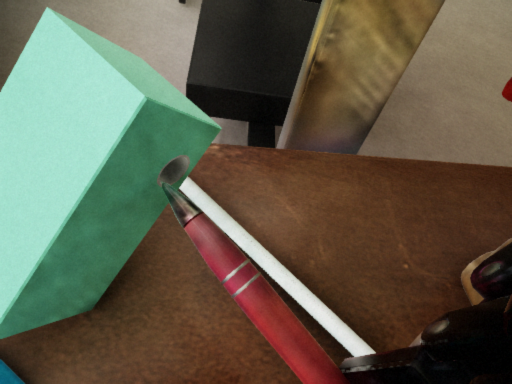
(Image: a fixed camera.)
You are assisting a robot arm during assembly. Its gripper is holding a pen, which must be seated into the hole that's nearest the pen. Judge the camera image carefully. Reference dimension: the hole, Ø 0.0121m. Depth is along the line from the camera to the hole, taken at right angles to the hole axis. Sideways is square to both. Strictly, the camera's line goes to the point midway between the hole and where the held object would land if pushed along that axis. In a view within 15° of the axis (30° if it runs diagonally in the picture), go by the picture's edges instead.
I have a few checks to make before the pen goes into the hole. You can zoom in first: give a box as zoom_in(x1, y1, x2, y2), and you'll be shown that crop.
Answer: zoom_in(110, 130, 240, 260)
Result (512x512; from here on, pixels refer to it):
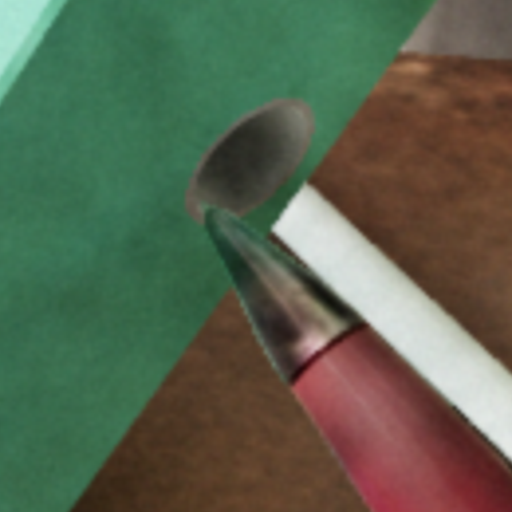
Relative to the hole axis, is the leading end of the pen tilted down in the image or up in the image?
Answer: up
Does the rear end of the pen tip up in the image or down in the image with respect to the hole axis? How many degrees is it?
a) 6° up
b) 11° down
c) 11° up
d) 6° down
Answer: d
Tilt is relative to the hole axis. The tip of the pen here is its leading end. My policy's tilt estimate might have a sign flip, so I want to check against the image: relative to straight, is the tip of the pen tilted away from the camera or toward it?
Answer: The tip is tilted toward the camera.
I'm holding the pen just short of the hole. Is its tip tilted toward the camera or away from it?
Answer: Toward the camera.
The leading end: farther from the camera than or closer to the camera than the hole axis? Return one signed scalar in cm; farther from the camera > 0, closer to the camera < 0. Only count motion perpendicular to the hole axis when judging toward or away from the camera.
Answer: -0.6
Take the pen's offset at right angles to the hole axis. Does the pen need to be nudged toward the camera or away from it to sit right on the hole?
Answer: Away from it
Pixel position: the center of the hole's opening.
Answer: (251, 162)
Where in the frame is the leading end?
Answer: (202, 202)
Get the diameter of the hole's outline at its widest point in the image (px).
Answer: 142 px
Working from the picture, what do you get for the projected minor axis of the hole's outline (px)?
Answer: 70 px
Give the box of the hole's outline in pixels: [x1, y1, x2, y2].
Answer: [193, 106, 306, 217]
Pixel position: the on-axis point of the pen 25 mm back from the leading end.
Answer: (395, 437)
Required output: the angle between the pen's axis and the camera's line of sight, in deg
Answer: 71°
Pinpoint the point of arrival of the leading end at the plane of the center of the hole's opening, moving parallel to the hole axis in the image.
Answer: (182, 182)
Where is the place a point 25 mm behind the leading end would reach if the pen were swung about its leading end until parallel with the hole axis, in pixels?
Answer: (407, 408)
